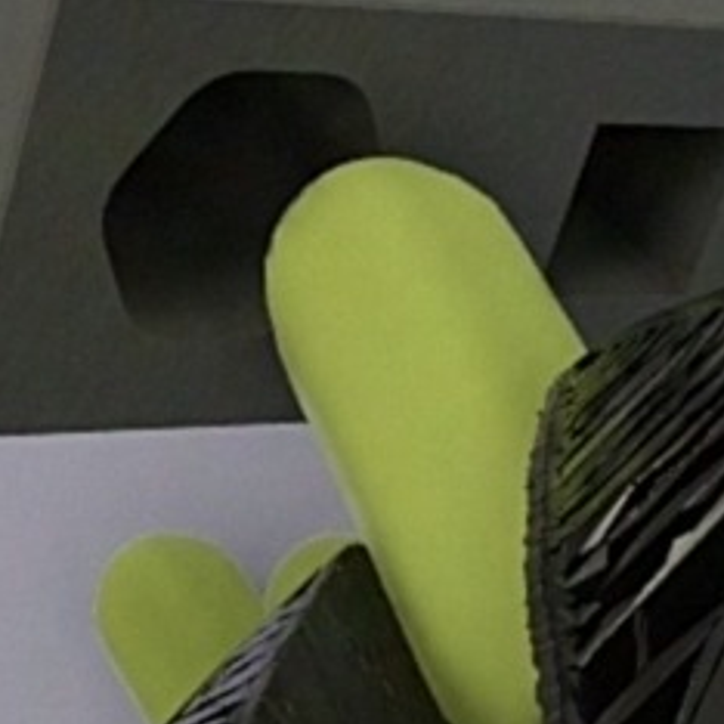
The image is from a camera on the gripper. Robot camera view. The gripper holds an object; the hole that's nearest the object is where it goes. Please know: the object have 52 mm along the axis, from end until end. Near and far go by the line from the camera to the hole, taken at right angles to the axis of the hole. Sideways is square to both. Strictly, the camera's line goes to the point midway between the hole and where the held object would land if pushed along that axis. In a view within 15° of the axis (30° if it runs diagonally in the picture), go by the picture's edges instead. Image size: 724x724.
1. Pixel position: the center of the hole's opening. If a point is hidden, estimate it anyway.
(248, 208)

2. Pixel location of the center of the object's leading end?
(358, 224)

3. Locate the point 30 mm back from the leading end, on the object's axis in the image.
(493, 483)

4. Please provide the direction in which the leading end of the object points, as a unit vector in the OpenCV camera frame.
[-0.29, -0.58, 0.76]

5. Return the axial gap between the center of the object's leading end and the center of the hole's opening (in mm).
3.1 mm

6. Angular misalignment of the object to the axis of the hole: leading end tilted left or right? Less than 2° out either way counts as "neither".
Right

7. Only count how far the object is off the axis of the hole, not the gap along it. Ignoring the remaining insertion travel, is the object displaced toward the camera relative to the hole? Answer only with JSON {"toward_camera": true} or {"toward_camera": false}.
{"toward_camera": false}

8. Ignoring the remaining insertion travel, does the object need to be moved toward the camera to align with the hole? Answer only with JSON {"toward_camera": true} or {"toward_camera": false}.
{"toward_camera": true}
